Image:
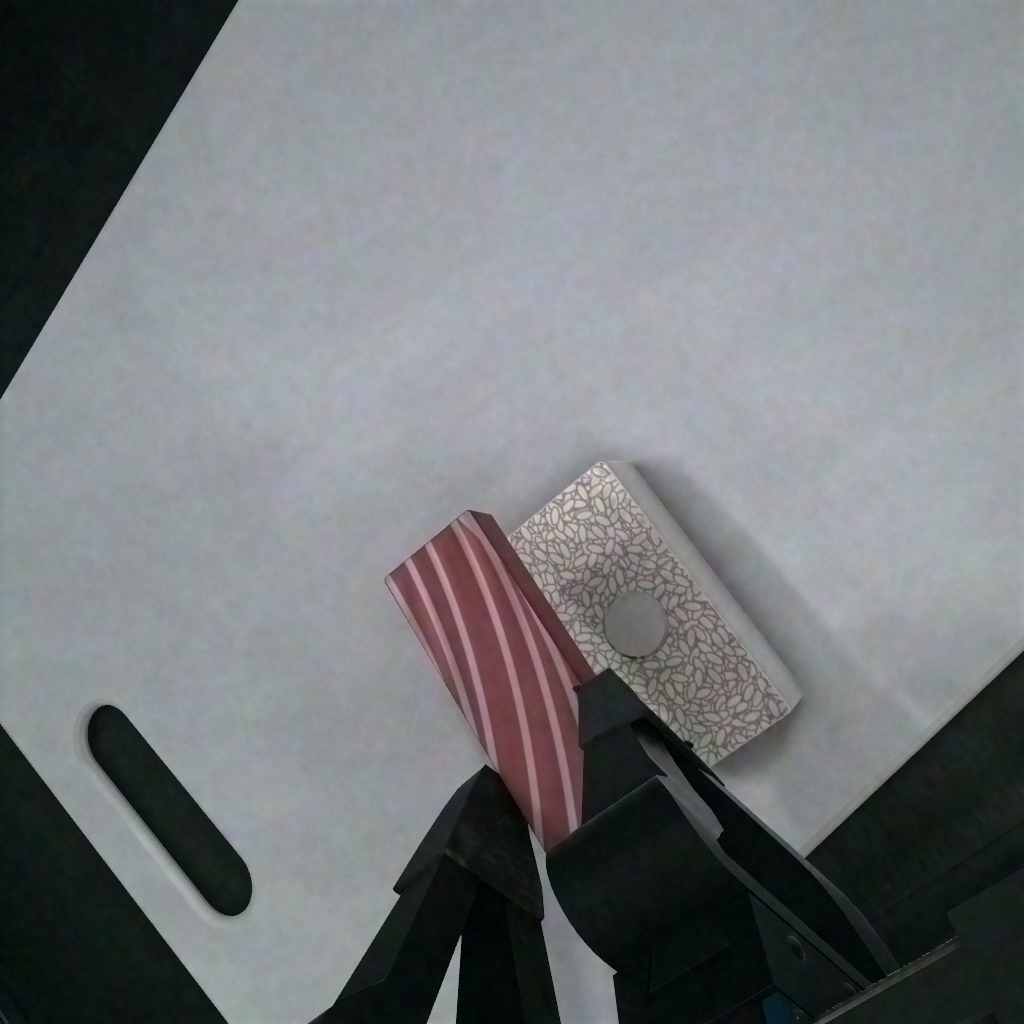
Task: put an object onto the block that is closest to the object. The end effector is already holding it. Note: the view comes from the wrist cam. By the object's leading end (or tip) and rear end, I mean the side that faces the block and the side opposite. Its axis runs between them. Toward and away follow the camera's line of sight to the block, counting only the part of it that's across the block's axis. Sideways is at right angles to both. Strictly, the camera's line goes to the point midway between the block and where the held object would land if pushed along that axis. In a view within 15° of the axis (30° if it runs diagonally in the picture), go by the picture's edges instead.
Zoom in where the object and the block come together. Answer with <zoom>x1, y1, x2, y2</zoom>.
<zoom>250, 380, 850, 980</zoom>
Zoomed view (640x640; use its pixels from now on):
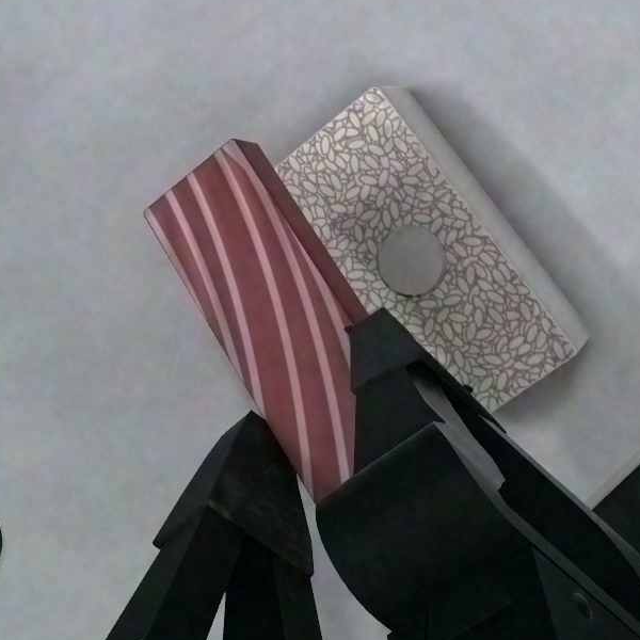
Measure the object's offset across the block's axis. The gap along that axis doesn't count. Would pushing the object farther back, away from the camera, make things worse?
Yes
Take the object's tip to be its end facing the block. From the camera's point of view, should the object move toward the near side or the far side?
Toward the near side.
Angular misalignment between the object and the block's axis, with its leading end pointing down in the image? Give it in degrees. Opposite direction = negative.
8.7
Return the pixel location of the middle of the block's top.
[409, 262]
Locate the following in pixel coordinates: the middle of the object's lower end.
[312, 338]
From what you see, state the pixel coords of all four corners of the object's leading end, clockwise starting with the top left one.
[167, 214], [255, 138], [483, 484], [374, 558]
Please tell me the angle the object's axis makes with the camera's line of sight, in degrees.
25.5°
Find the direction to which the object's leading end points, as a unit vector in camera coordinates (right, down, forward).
[0.45, 0.10, 0.89]
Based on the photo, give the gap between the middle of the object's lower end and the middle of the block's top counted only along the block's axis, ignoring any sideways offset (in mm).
39.1 mm
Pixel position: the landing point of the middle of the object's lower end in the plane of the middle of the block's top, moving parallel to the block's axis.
[379, 303]
